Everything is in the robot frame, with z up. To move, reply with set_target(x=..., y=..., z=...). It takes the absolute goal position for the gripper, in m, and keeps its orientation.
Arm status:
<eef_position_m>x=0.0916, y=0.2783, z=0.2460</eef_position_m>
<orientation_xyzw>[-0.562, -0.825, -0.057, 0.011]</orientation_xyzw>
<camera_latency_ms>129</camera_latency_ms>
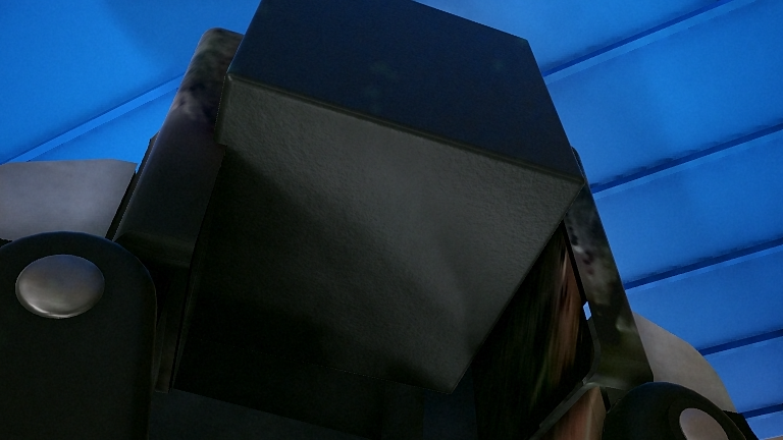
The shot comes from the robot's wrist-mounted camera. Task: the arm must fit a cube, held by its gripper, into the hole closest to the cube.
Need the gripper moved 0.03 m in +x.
set_target(x=0.1216, y=0.2783, z=0.2460)
